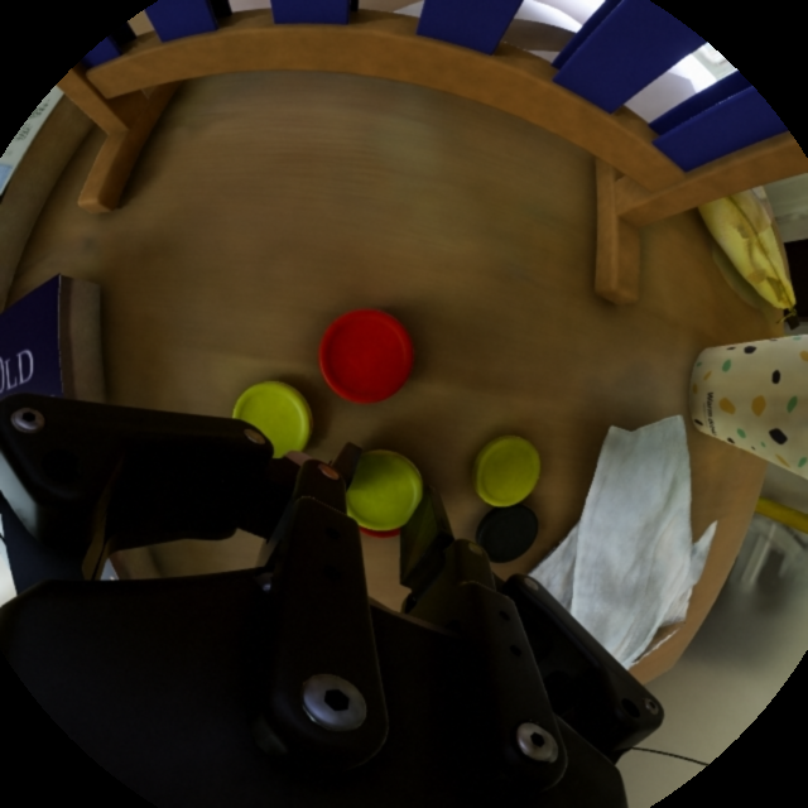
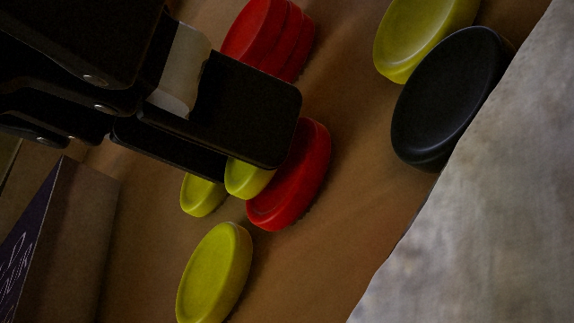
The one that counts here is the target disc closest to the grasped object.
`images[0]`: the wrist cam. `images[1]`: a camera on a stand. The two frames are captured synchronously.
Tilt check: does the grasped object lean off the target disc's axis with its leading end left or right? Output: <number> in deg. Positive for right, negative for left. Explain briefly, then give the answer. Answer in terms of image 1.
Leading end at (381, 488)
10 mm back along its center line: (380, 499)
If it were straight, that would be at (383, 499)
The difference has a component of 3.1 px left
At about 2.81 px/mm, that's 3.1 / 2.81 = 1.1 mm
Its back end leans asin(1.1 / 10) = 6° that way, so its leading end points right
=> 6
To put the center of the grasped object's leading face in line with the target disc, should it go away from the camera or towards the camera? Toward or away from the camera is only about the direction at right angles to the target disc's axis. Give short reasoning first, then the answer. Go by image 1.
Image 1: leading end at (381, 488), target disc at (385, 505)
Image 2: leading end at (268, 146), target disc at (278, 168)
Let g be the gap along the axis, d the offset away from image 1's camera, and s the offset to the right in image 1
s ≈ -0.1 mm
In image 1 it looks -6.5 mm out along the axis: 0.43 g + 0.9 d = -6.5
In image 2 it looks 5.2 mm out along the axis: 0.92 g - 0.34 d - 0.2 s = 5.2
Solving: g = 2.5 mm, d = -8.4 mm
=> Away
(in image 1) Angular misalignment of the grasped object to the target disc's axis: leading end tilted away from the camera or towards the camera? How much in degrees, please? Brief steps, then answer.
If it were straight, the grasped object would be seen about 23° from end-on
It's seen about 22° from end-on
Its back end leans 23 - 22 = 1° towards the camera, so its leading end points away from the camera
=> 1° away
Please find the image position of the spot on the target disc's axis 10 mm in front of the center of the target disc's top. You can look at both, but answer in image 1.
(387, 516)
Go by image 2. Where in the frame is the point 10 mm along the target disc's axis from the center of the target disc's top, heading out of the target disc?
(246, 151)
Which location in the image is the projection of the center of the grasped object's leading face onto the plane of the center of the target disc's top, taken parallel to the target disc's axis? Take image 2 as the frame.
(276, 150)
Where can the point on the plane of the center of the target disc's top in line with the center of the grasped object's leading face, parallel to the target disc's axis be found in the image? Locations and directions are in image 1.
(380, 486)
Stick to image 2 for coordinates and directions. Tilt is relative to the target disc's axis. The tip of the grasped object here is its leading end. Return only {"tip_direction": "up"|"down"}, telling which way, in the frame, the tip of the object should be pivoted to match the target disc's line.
{"tip_direction": "down"}
